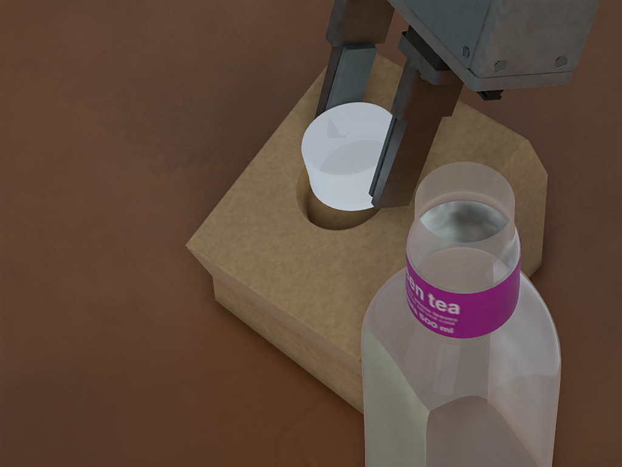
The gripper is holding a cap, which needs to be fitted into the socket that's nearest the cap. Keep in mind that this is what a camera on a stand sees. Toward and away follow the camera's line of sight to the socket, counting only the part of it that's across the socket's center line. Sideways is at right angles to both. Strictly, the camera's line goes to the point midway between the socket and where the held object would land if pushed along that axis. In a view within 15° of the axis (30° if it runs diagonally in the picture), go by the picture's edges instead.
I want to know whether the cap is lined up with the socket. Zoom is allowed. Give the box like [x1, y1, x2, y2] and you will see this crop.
[220, 70, 500, 350]
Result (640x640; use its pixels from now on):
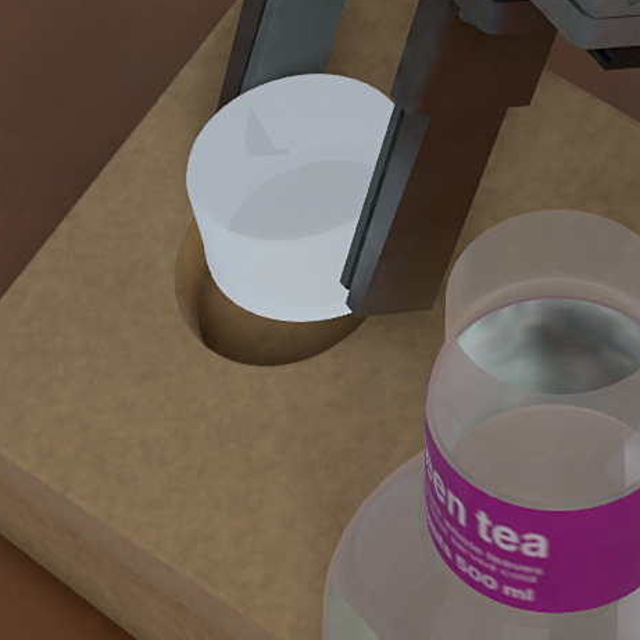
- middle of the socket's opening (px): (284, 260)
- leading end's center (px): (320, 233)
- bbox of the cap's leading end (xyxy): [206, 147, 434, 321]
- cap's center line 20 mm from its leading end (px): (296, 155)
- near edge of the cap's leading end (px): (374, 302)
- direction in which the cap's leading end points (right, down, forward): [0.21, 0.64, 0.73]
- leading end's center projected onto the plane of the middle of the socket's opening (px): (339, 259)
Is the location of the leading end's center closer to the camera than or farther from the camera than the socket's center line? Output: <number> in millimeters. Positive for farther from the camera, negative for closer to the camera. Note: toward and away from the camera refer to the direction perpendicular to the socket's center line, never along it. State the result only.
-6.5
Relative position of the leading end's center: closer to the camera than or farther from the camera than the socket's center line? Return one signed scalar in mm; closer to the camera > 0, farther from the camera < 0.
6.5
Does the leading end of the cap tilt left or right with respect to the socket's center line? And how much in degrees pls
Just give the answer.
left, 13°
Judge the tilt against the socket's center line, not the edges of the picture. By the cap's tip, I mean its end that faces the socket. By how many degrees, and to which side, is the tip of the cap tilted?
13° to the left
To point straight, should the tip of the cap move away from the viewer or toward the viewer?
away
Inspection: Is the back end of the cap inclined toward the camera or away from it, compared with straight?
The back end is inclined 9° away from the camera.
